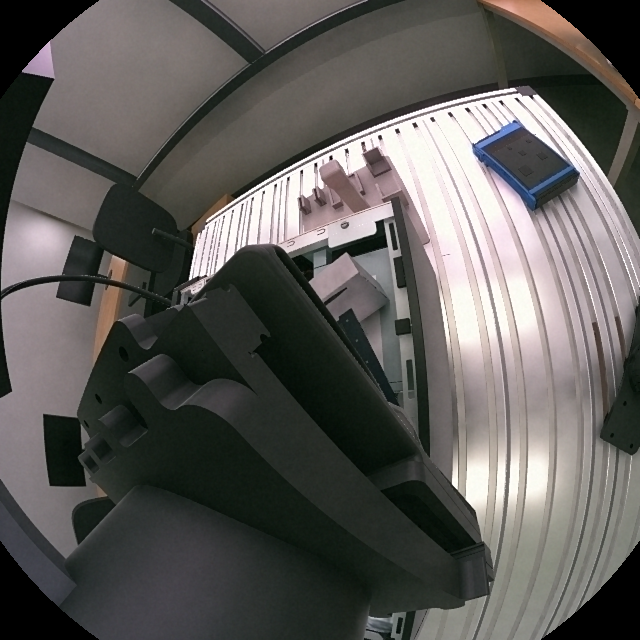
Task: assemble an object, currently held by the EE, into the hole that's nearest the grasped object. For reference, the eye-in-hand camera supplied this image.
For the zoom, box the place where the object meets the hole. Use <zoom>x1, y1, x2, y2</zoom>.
<zoom>280, 240, 380, 340</zoom>
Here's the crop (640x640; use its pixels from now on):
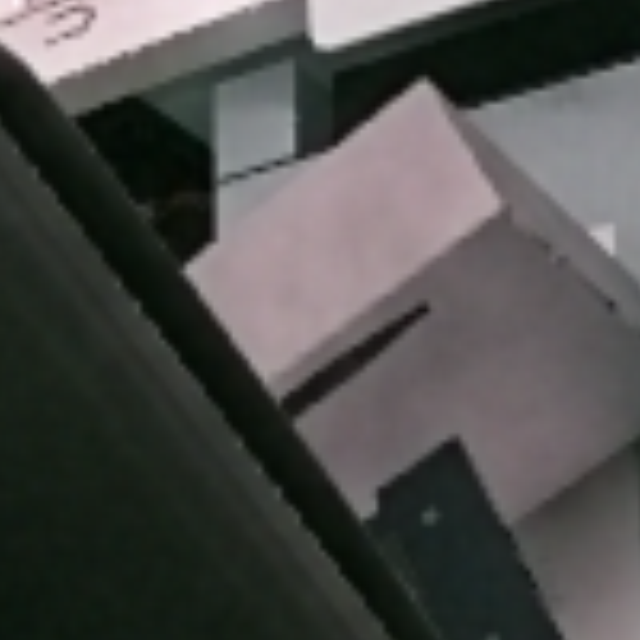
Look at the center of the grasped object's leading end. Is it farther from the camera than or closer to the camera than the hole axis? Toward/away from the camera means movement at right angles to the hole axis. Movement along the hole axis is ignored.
Farther
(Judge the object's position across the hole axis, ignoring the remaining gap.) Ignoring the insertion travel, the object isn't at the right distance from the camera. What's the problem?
It's too far from the camera.
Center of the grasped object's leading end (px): [338, 519]
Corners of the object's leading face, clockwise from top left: [221, 596], [455, 434], [461, 438], [229, 599]
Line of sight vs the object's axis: 64 degrees
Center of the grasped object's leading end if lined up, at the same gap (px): [348, 483]
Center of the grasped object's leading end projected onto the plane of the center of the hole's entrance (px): [297, 434]
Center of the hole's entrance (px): [305, 395]
